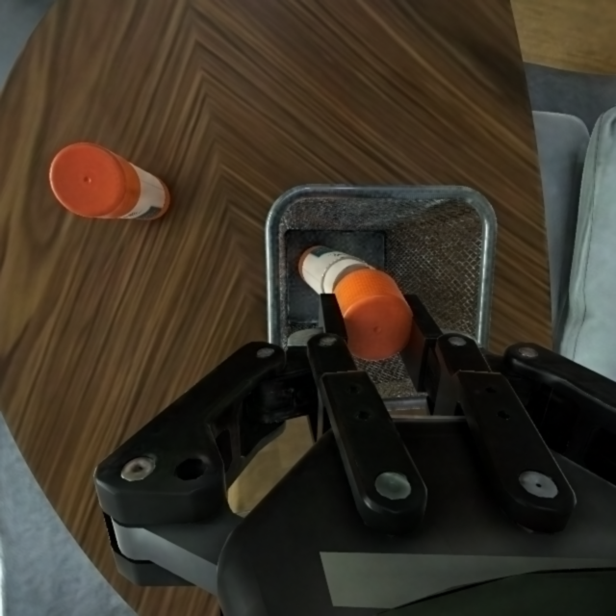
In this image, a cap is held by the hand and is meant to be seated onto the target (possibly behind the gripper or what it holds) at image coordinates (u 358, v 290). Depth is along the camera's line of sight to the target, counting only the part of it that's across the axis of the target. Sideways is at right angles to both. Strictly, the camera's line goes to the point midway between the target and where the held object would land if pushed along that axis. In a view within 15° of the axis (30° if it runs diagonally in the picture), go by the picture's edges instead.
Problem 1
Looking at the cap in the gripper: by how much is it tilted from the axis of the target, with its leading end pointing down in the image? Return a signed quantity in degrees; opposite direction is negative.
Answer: -15.7
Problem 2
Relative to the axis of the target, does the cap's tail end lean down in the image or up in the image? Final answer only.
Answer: down
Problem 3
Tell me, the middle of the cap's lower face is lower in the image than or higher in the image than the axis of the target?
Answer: lower
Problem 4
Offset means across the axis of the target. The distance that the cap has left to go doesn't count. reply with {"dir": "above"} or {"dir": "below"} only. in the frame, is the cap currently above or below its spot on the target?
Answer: {"dir": "below"}
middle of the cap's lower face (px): [365, 300]
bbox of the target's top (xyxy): [332, 263, 384, 316]
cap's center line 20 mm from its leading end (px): [374, 323]
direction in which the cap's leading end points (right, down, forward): [-0.05, -0.44, 0.90]
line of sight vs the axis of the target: 18.4°
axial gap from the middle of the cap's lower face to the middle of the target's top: 15.6 mm
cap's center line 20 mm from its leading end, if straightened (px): [381, 310]
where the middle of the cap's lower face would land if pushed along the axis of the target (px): [355, 294]
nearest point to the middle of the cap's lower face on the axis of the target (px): [369, 296]
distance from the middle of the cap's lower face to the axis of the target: 2.3 mm
